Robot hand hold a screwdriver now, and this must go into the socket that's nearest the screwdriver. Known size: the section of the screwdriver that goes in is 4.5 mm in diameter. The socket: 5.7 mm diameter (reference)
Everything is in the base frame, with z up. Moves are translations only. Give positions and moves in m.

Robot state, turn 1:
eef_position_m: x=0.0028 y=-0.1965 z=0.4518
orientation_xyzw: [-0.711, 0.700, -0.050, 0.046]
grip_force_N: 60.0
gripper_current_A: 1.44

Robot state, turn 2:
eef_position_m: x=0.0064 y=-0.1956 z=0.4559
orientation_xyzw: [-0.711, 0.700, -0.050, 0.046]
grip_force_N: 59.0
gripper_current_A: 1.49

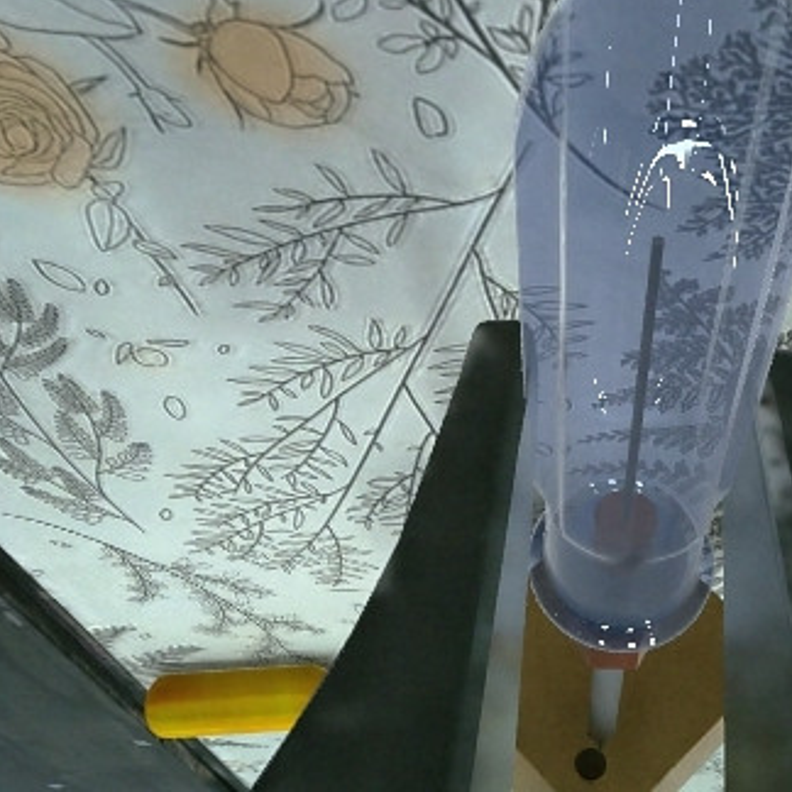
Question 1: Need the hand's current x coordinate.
0.0064 m
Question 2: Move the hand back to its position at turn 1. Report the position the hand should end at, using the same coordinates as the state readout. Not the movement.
x=0.0028 y=-0.1965 z=0.4518
